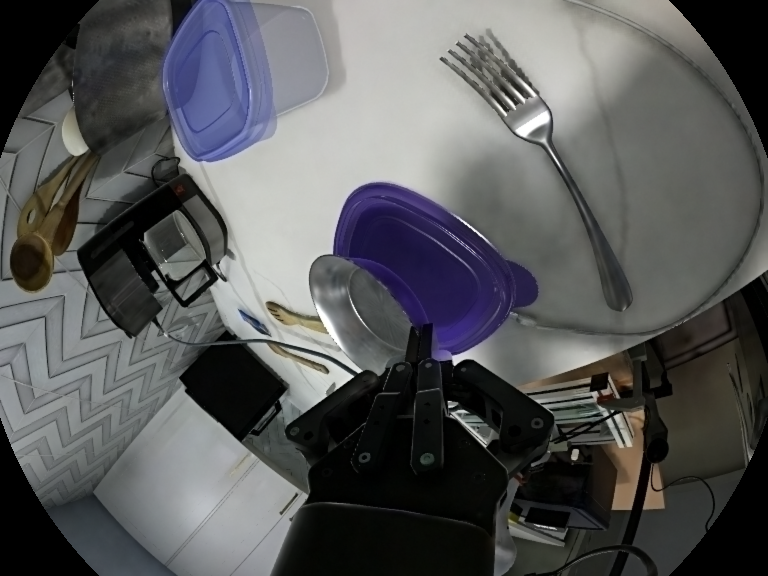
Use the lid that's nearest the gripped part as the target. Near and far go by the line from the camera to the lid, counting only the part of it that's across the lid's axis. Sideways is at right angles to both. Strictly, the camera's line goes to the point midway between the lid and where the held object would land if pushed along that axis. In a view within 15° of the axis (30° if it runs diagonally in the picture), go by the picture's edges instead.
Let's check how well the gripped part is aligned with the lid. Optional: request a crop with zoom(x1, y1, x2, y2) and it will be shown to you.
zoom(280, 80, 620, 420)
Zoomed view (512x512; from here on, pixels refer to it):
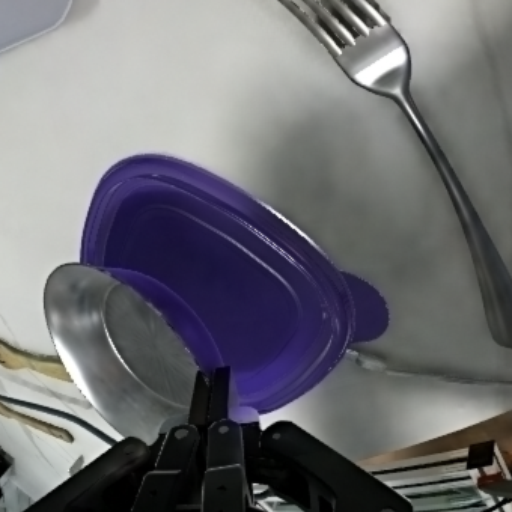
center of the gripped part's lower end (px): [158, 347]
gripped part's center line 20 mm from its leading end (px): [133, 367]
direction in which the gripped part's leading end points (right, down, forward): [0.67, -0.49, 0.56]
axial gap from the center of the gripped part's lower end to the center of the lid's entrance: 26.1 mm
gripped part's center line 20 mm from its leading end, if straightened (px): [138, 371]
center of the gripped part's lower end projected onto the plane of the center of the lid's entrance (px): [181, 318]
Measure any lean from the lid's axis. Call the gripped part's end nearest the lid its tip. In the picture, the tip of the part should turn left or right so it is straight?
left
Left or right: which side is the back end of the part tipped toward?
Left
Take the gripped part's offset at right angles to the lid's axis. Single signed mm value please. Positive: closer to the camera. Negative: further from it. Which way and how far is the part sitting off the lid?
-6.1
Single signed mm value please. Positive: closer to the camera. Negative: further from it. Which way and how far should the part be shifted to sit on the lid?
6.1
